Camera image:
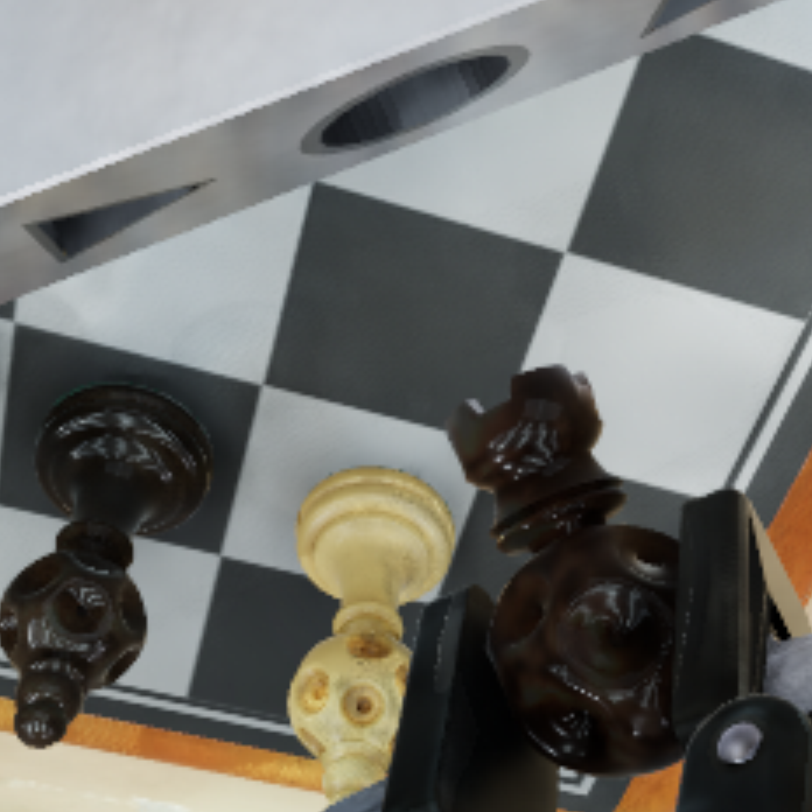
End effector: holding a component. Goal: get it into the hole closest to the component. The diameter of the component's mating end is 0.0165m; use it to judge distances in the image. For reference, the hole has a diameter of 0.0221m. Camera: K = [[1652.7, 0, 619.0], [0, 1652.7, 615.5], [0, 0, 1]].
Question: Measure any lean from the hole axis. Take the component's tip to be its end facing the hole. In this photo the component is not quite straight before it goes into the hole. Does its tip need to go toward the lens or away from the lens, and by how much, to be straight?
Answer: Toward the lens, 15.0°

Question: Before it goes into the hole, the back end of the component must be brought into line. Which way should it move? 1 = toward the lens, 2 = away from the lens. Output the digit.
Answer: 2

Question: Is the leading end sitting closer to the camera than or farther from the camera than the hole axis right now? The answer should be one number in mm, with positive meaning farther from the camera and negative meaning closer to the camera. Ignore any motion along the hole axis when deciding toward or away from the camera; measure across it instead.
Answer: -2.0

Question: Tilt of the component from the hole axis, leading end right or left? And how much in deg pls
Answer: right, 0.7°

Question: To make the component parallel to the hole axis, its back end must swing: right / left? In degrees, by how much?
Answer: right, 0.7°

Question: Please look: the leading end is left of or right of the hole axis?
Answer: left

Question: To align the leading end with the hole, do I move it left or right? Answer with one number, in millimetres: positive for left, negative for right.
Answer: -2.6
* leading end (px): (513, 396)
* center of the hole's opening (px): (415, 102)
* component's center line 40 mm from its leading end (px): (651, 736)
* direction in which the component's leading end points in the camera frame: [-0.37, -0.92, 0.15]
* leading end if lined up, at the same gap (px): (535, 387)
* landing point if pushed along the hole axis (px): (391, 107)
